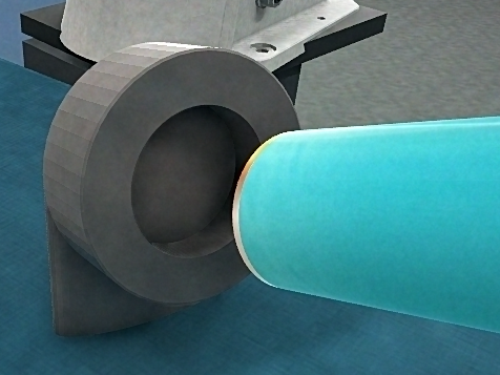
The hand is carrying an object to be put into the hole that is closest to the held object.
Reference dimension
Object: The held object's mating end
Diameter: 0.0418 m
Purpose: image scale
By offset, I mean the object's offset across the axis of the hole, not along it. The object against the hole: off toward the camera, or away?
away

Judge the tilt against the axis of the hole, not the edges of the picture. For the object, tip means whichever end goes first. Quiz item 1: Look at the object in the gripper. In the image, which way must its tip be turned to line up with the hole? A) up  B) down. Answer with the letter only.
A

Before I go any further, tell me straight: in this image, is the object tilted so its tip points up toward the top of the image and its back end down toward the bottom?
No
